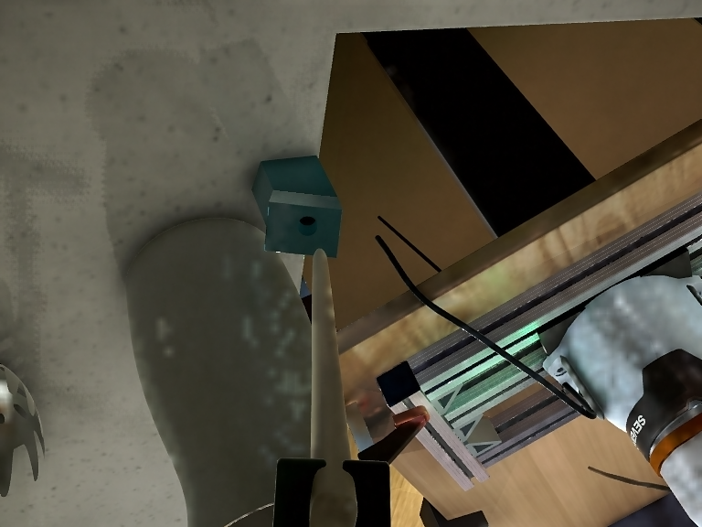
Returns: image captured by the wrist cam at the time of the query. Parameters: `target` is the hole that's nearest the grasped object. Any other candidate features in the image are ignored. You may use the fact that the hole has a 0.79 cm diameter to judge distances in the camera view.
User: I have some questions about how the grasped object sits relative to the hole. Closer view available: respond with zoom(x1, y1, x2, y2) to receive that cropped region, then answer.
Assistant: zoom(270, 200, 370, 300)
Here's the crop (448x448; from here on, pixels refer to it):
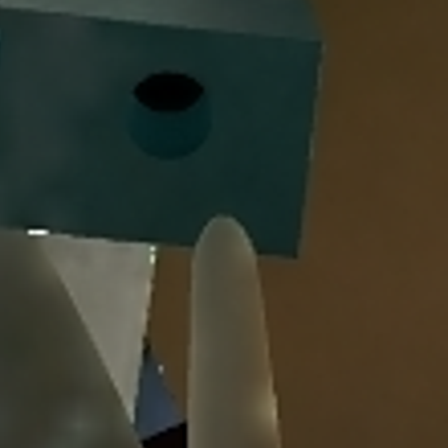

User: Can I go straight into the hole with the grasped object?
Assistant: No. Move the grasped object 5 mm left and 7 mm up in the image. Then slide it straight in.

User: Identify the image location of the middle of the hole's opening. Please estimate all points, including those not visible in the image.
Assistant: [169, 115]

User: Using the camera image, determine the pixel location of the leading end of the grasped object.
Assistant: [222, 229]

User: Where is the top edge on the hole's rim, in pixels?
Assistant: [168, 71]

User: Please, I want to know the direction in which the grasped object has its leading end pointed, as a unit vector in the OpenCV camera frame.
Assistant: [-0.05, -0.18, 0.98]

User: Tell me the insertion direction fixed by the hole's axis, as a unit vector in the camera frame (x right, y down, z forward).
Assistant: [-0.06, -0.19, 0.98]

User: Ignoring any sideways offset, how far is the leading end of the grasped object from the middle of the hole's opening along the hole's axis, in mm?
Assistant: Hard to tell from nearly end-on: roughly 12 to 47 mm. A look from the side would help.

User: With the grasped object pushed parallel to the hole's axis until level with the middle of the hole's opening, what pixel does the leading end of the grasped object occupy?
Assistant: [219, 195]
